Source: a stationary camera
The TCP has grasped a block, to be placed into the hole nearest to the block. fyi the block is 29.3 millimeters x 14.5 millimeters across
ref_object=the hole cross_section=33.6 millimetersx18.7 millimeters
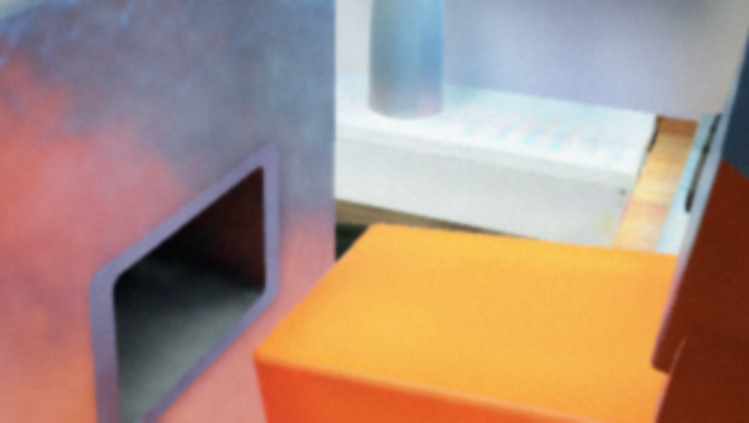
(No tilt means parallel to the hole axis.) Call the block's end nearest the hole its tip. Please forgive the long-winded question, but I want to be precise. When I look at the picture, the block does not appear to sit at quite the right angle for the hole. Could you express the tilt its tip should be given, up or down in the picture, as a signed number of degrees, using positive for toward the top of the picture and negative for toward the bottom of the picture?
+5°
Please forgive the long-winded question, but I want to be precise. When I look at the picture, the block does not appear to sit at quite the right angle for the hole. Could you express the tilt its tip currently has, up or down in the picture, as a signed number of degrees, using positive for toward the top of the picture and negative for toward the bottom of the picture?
-5°
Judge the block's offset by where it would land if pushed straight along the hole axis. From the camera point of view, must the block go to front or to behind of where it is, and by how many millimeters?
To front, 2 mm
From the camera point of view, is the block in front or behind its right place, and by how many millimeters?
Behind, 2 mm
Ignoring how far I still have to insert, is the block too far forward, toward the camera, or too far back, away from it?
It's too far back.
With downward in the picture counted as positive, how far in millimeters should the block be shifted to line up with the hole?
-1 mm
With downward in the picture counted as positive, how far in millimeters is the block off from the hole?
+1 mm
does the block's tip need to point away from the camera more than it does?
no
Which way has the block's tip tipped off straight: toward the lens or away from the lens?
Away from the lens, by 8°.
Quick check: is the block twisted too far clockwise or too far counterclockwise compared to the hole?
counterclockwise
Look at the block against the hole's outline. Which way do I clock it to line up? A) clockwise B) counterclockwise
A
